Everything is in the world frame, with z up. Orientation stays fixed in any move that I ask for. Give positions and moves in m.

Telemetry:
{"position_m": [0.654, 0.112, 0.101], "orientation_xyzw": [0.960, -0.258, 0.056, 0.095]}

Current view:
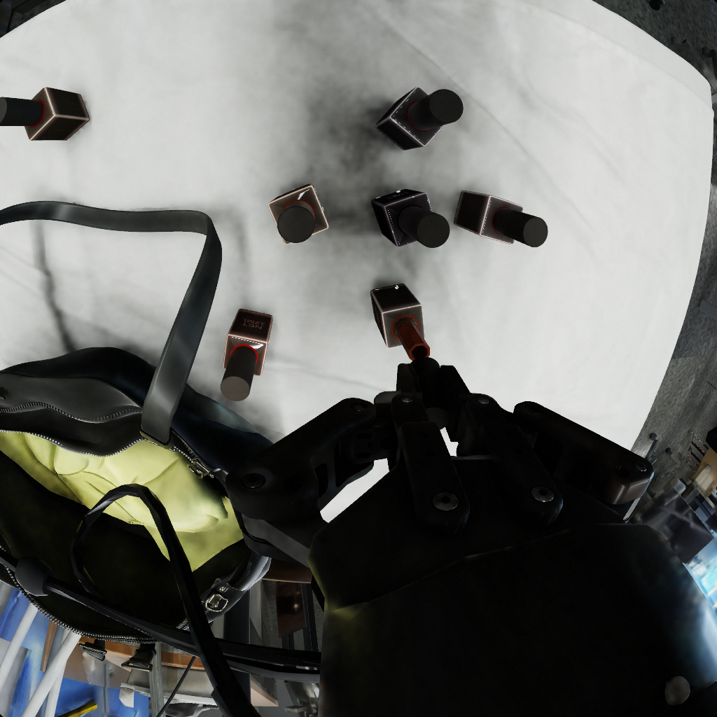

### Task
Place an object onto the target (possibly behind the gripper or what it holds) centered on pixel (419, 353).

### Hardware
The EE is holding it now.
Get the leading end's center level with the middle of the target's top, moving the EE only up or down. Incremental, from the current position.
[0.000, 0.000, -0.016]
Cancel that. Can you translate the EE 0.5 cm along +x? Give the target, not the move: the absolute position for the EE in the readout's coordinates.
[0.659, 0.112, 0.101]
